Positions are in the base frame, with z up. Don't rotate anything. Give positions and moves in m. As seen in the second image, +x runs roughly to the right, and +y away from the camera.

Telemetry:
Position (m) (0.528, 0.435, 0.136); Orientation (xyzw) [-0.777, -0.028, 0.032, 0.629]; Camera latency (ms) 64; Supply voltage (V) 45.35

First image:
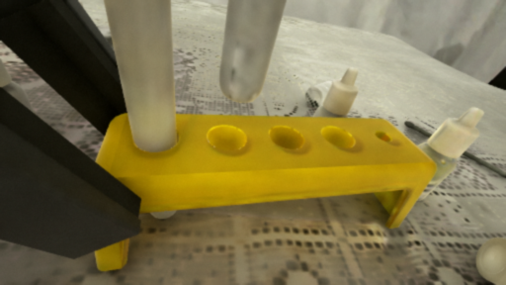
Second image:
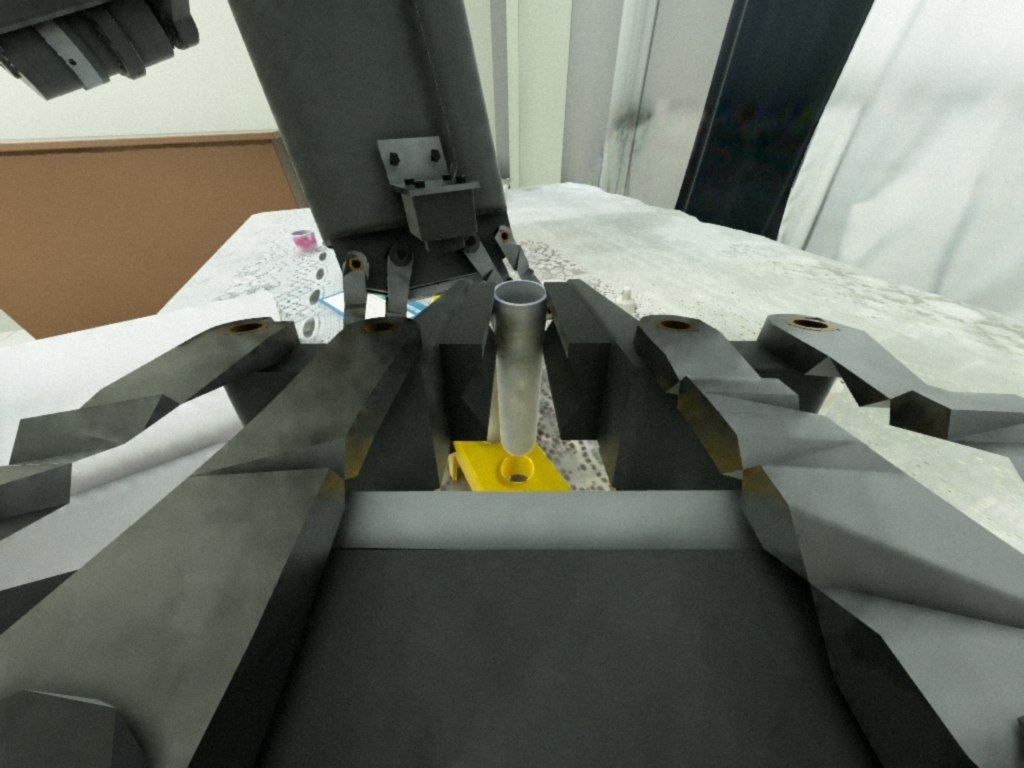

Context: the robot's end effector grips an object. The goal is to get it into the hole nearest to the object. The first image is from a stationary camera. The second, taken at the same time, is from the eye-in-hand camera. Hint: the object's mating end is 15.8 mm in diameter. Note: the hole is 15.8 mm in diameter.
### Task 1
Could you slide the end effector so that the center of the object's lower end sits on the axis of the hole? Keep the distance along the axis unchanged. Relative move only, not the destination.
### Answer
(-0.001, 0.002, 0.000)
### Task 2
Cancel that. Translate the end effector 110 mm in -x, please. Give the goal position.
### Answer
(0.418, 0.435, 0.136)
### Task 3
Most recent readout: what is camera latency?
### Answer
64 ms
